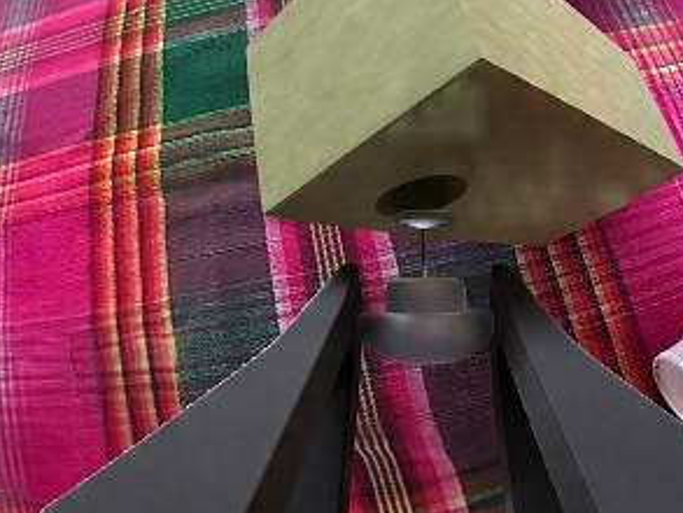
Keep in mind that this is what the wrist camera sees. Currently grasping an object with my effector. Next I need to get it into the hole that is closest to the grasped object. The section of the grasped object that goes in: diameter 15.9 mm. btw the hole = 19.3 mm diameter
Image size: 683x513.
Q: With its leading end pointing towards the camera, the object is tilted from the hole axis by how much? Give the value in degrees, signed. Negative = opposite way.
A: 12
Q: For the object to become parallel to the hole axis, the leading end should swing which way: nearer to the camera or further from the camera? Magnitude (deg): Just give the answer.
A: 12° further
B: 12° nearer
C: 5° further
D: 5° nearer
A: A
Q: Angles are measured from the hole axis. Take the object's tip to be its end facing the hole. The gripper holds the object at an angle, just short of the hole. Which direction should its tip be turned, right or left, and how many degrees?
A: Left, 14 degrees
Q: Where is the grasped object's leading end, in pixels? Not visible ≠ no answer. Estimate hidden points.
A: (423, 211)
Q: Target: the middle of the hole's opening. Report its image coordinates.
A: (421, 197)
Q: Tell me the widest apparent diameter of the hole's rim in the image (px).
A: 95 px
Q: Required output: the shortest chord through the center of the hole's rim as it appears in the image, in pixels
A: 35 px
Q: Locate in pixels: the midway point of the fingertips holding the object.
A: (425, 288)
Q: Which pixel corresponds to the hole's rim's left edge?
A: (375, 209)
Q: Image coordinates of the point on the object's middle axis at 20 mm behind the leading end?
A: (425, 312)
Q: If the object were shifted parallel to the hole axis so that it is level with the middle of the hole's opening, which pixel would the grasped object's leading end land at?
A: (419, 196)
